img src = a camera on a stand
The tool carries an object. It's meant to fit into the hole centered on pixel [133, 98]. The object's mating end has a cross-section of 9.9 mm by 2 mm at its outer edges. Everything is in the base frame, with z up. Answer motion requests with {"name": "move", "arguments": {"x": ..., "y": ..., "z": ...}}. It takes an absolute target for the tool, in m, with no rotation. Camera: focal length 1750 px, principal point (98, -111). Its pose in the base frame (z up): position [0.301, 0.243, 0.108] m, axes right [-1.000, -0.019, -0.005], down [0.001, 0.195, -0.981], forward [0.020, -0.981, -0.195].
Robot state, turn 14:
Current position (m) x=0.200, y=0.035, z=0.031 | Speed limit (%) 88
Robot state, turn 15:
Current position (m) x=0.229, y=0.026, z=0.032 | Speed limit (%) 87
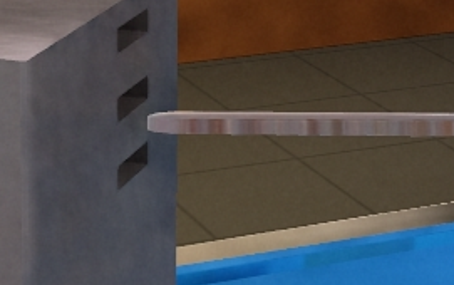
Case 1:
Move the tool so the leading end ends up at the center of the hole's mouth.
{"name": "move", "arguments": {"x": 0.231, "y": 0.026, "z": 0.036}}
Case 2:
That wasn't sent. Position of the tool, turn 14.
x=0.200, y=0.035, z=0.031
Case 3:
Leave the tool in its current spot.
{"name": "move", "arguments": {"x": 0.229, "y": 0.026, "z": 0.032}}
